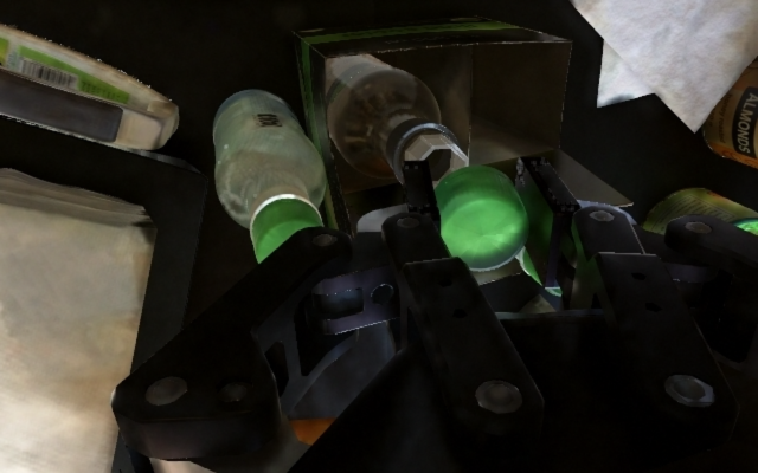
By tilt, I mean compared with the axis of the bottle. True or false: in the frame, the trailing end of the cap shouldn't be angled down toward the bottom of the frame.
True
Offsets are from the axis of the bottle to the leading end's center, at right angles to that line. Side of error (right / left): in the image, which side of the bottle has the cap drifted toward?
Left
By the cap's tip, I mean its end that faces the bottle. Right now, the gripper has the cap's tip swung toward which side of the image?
Right
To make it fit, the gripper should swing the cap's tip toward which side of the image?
Left
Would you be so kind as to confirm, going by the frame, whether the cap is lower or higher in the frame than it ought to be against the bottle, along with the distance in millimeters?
Higher, 1.4 mm
